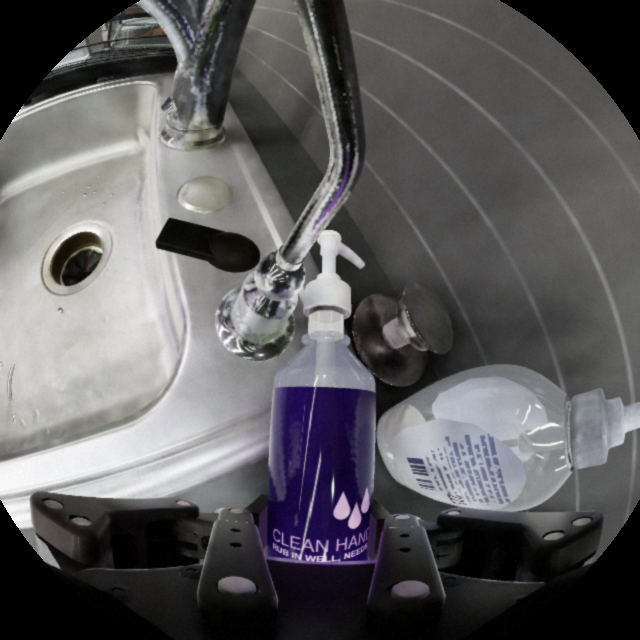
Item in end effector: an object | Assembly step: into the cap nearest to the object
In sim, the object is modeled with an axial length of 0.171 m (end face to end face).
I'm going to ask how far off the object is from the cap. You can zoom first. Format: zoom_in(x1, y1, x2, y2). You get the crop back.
zoom_in(240, 260, 420, 440)
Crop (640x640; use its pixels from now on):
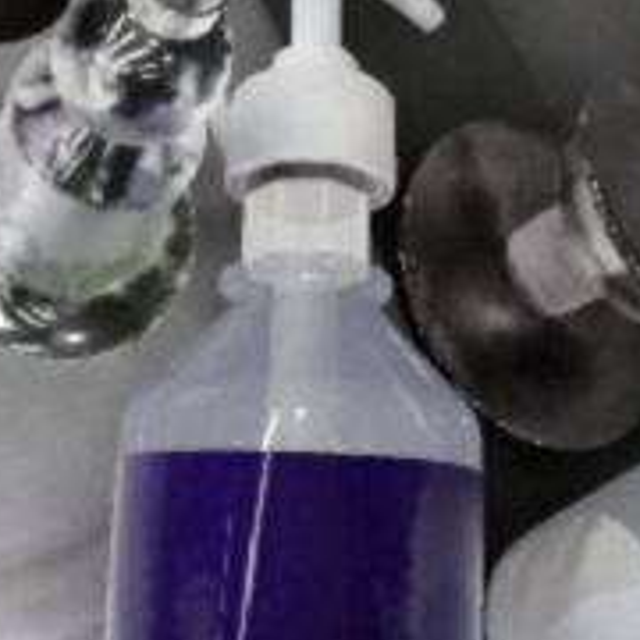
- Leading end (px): (308, 205)
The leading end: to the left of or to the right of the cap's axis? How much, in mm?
0.1 mm left
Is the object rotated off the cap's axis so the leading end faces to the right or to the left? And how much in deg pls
1° left
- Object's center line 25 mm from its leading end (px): (302, 375)
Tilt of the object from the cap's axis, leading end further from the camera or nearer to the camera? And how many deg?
1° further
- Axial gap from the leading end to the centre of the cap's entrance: 1.2 mm
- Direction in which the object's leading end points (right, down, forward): [0.04, -0.92, 0.39]
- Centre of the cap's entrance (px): (309, 191)
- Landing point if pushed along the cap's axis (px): (308, 197)
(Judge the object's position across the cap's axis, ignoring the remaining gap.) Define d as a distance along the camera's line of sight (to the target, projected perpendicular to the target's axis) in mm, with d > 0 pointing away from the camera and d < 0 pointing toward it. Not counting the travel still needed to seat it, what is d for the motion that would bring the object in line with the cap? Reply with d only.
-2.3
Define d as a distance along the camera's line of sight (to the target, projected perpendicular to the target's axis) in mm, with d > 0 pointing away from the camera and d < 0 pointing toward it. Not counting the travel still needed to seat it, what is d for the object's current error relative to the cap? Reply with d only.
2.3
